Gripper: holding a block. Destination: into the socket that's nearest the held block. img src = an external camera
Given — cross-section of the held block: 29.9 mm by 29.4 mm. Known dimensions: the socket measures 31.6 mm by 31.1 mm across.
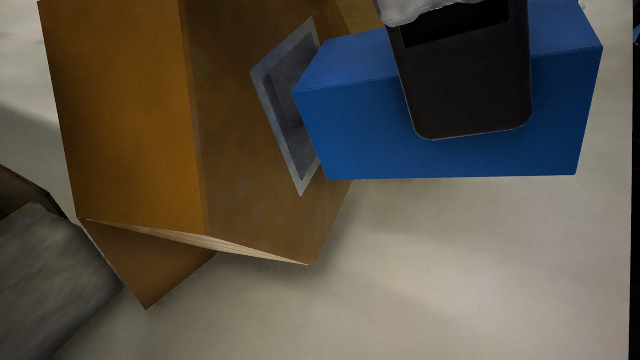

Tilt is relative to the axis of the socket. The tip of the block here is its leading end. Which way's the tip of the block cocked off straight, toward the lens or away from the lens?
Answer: Toward
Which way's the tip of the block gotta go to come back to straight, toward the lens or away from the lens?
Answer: Away
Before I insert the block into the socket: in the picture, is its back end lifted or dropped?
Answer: Lifted
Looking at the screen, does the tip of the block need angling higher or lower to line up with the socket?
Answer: Higher
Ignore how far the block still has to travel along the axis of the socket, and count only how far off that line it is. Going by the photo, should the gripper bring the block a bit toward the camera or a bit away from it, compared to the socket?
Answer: A bit toward the camera, 4 mm.
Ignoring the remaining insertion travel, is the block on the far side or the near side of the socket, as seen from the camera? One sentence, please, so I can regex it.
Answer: It is on the far side.
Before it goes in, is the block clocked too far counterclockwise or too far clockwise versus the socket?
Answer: counterclockwise
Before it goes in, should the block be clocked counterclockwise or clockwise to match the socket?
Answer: clockwise
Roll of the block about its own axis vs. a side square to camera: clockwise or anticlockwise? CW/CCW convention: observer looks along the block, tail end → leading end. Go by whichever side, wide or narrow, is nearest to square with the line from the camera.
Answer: Anticlockwise
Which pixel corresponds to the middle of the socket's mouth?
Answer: (306, 105)
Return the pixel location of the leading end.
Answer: (325, 109)
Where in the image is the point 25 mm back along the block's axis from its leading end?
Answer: (412, 99)
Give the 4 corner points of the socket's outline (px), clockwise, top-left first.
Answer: (260, 78), (311, 30), (336, 123), (301, 181)
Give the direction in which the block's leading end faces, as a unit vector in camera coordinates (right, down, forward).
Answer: [-0.91, 0.02, 0.42]
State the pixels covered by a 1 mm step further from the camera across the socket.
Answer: 1.6
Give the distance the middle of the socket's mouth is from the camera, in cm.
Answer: 10.2 cm
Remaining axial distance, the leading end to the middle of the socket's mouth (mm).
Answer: 4 mm
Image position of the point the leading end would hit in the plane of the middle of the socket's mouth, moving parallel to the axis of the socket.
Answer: (312, 110)
